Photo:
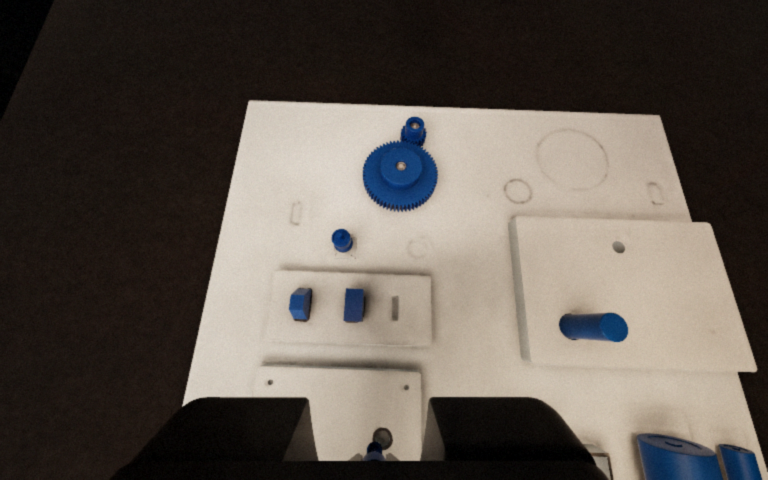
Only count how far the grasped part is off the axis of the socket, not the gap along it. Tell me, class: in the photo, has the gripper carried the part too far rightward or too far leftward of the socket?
It has carried it too far leftward.
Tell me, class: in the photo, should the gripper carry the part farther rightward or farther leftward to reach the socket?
It should carry it farther rightward.
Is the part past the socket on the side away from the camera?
No
